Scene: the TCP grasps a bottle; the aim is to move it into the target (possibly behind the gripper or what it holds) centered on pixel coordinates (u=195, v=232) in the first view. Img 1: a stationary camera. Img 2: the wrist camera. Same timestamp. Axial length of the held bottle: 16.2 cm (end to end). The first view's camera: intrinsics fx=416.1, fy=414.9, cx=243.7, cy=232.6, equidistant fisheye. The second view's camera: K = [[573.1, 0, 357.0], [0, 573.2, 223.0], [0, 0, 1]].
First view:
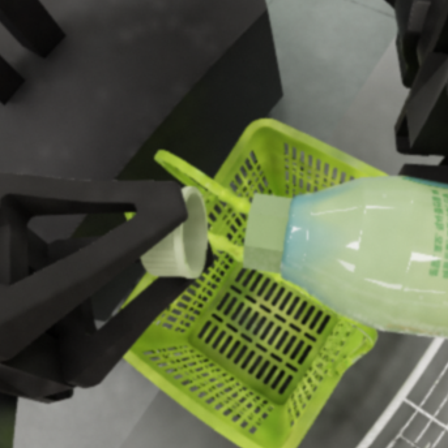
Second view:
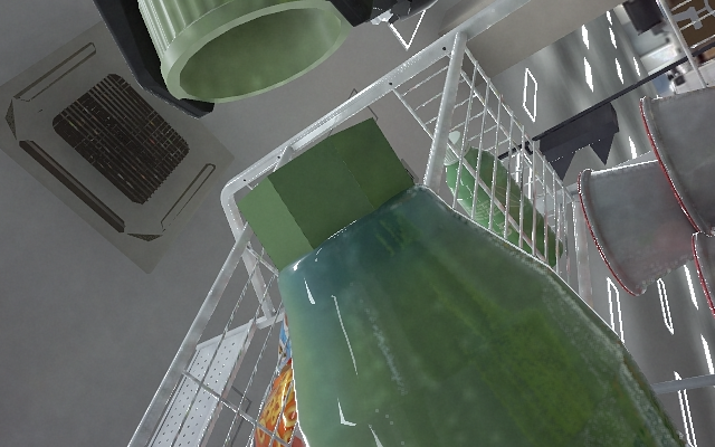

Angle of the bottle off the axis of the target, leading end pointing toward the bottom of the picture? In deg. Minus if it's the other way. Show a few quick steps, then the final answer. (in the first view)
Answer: Leading end at (250, 231)
50 mm back along its center line: (394, 253)
If it were straight, that would be at (397, 228)
The difference has a component of 25.2 px toward the bottom of the picture
At about 2.96 px/mm, that's 25.2 / 2.96 = 8.5 mm
Its rear end leans asin(8.5 / 50) = 10° that way, so its leading end points toward the top of the picture
Final answer: -10
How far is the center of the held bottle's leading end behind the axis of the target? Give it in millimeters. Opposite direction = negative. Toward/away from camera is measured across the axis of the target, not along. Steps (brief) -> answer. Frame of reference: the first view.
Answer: The first view: leading end at (250, 231), target at (195, 232)
The second view: leading end at (307, 163), target at (262, 57)
Let g be the gap along the axis, d the offset away from the first view's camera, and s the offset downward in the first view
s ≈ -0.1 mm
In the first view it looks 18.6 mm out along the axis: 0.96 g + 0.29 d = 18.6
In the second view it looks 0.0 mm across the axis (right is positive): 0.6 d + 0.8 s = 0.0
Solving: g = 19.3 mm, d = 0.1 mm
Final answer: 0.1
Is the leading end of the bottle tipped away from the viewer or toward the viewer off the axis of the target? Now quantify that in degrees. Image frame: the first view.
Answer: Toward, 3 degrees
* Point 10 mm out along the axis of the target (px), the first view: (223, 231)
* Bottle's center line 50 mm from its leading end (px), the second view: (473, 421)
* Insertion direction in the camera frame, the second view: [-0.40, -0.91, 0.07]
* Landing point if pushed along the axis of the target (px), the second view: (261, 56)
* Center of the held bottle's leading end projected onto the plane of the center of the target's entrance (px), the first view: (195, 232)
